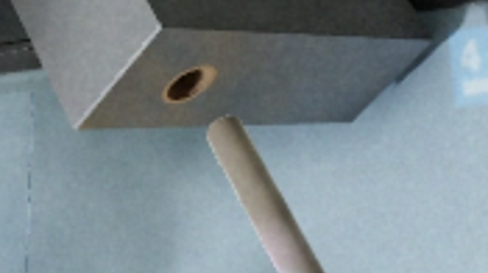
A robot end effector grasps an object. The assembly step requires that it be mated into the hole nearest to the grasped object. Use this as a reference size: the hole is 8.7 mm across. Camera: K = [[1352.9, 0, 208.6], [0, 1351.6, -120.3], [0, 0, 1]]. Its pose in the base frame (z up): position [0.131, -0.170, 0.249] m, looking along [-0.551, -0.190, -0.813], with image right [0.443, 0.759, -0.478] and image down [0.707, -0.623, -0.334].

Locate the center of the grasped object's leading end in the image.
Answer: (220, 123)
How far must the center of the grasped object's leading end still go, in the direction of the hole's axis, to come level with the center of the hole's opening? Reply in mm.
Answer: 11.4 mm
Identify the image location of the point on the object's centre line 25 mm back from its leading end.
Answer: (290, 251)
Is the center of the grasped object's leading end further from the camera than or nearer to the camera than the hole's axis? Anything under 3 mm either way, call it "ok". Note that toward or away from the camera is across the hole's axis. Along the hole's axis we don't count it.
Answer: nearer
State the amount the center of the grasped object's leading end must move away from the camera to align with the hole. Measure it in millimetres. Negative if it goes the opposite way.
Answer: 4.3
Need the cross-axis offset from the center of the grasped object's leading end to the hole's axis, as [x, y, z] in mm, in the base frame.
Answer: [0.0, -2.8, -3.6]
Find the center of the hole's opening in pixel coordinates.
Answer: (189, 84)
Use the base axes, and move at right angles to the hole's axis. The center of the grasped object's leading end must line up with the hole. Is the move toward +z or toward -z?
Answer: -z
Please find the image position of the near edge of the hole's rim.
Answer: (183, 74)
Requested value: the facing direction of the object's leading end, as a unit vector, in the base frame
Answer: [-1.00, 0.00, -0.02]
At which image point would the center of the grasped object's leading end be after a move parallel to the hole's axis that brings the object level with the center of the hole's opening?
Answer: (191, 70)
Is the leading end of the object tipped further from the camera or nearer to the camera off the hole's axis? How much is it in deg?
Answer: further, 0.7°
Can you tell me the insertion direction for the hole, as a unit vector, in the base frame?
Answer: [-1.00, 0.00, 0.00]
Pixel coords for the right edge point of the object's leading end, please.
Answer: (237, 114)
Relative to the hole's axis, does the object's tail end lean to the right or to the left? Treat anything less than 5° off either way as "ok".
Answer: ok
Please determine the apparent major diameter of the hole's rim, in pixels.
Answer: 50 px
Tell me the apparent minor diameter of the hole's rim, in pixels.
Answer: 22 px
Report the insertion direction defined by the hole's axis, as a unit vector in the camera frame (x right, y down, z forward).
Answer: [-0.44, -0.71, 0.55]
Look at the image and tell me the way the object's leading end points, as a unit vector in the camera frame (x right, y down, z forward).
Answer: [-0.43, -0.70, 0.56]
